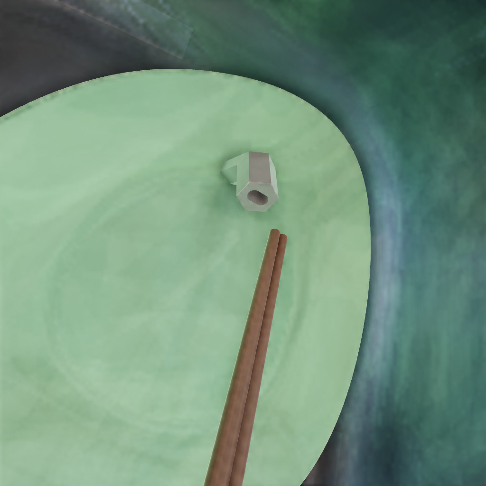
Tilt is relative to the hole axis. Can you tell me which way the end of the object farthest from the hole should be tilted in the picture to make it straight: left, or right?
Right
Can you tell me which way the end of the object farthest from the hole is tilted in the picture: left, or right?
Left
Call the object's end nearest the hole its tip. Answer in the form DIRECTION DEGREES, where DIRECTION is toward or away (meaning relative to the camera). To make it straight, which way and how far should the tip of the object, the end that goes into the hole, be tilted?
away 2
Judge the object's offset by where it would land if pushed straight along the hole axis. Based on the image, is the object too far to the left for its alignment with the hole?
No
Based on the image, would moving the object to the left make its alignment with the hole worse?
No
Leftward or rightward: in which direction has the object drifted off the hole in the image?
Rightward
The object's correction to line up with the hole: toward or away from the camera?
Away
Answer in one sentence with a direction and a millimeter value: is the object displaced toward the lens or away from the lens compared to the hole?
It is displaced 2.3 mm toward the lens.
